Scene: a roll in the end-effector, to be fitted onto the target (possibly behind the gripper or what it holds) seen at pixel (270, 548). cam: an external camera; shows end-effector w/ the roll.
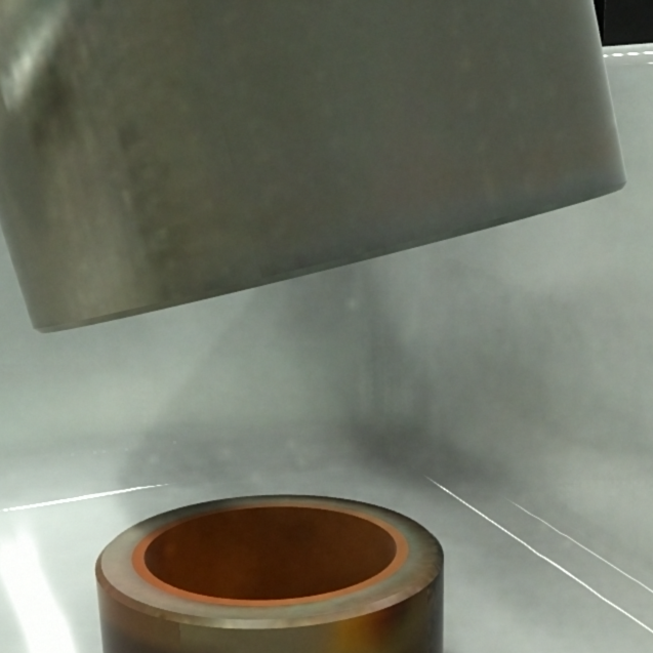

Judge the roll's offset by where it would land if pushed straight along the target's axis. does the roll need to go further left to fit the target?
yes

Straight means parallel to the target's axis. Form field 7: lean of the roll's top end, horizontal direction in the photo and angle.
Left, 13.0°

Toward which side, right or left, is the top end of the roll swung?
left

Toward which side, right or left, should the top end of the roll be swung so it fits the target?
right

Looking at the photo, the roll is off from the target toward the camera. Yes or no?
No

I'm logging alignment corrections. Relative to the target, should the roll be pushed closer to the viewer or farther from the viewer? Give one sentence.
It should be pushed closer to the viewer.

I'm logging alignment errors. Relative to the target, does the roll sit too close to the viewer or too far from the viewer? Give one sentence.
It sits too far from the viewer.

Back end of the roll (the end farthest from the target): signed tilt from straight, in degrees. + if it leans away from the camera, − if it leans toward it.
6.2°

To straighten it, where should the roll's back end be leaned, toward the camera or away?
It should be leaned toward the camera.

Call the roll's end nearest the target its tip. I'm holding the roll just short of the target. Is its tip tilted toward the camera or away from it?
Toward the camera.
